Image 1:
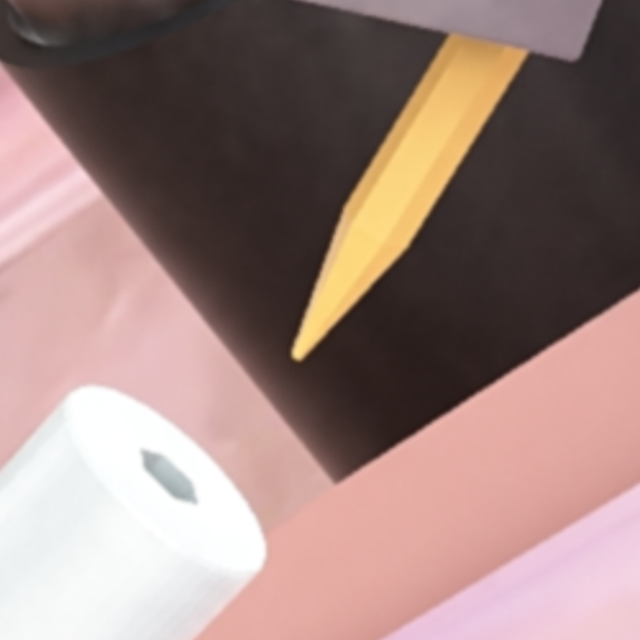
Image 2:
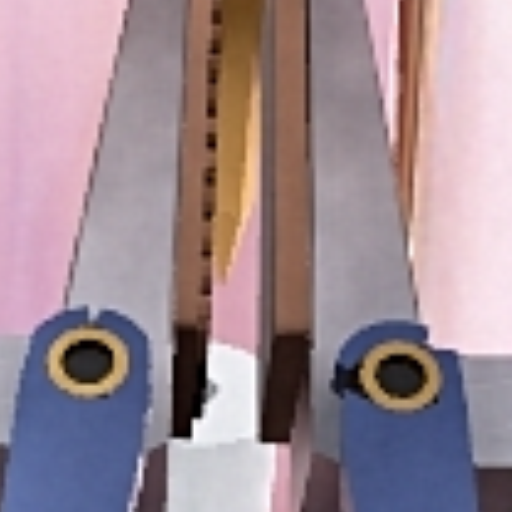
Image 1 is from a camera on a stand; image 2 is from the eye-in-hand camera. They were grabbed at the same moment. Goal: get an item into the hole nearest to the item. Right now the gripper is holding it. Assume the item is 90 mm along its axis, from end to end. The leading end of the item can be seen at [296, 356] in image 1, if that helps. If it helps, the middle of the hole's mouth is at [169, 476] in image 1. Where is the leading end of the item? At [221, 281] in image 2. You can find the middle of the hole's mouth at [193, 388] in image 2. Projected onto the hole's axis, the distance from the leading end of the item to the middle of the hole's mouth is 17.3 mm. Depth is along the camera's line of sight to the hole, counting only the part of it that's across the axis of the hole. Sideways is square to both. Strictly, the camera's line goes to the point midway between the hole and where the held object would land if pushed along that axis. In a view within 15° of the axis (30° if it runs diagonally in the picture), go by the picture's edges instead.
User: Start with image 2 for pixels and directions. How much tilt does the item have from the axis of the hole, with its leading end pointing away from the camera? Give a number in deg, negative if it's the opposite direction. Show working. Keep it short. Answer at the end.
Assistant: Leading end at [221, 281]
30 mm back along its center line: [235, 93]
If it were straight, that would be at [236, 68]
The difference has a component of 21.1 px toward the camera
At about 3.49 px/mm, that's 21.1 / 3.49 = 6.0 mm
Its rear end leans asin(6.0 / 30) = 12° that way, so its leading end points away from the camera
Answer: 12
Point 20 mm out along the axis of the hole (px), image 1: [312, 322]
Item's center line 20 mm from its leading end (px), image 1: [410, 170]
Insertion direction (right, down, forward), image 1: [-0.63, 0.72, 0.30]
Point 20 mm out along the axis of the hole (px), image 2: [201, 262]
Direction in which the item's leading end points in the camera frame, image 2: [-0.05, 0.80, 0.60]
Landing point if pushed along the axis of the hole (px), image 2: [214, 390]
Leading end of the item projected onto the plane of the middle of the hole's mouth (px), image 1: [170, 491]
